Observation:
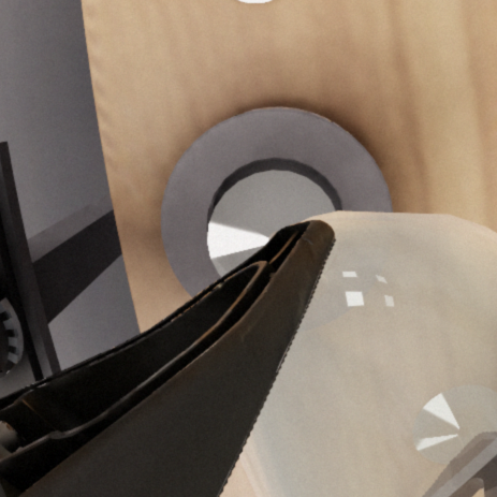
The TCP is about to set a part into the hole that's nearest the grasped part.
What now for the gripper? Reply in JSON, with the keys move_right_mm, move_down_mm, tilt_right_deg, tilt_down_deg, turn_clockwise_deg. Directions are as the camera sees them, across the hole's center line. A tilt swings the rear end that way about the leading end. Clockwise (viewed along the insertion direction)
{"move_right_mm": 0.1, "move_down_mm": -0.9, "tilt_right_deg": -13, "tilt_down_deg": 1, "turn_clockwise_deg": 0}
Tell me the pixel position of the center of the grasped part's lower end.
(274, 236)
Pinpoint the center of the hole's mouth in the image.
(276, 227)
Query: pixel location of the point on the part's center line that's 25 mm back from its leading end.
(287, 251)
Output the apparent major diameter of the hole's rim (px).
140
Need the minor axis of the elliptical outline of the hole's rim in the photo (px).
134
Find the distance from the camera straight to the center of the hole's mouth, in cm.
26.6 cm
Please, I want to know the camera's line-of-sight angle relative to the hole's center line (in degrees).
14
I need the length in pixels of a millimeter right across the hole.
2.1
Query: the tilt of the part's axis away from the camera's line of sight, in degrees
18
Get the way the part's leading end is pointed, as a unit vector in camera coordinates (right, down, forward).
[-0.20, -0.03, 0.98]
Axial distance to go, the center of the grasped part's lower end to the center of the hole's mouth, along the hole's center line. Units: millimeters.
Can't tell exactly from nearly end-on: probably 3 to 31 mm. A side view would help.
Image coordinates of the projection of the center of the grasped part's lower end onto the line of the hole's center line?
(275, 234)
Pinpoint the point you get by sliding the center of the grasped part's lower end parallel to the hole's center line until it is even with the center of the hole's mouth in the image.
(276, 229)
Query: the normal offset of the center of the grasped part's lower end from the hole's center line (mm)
0.9
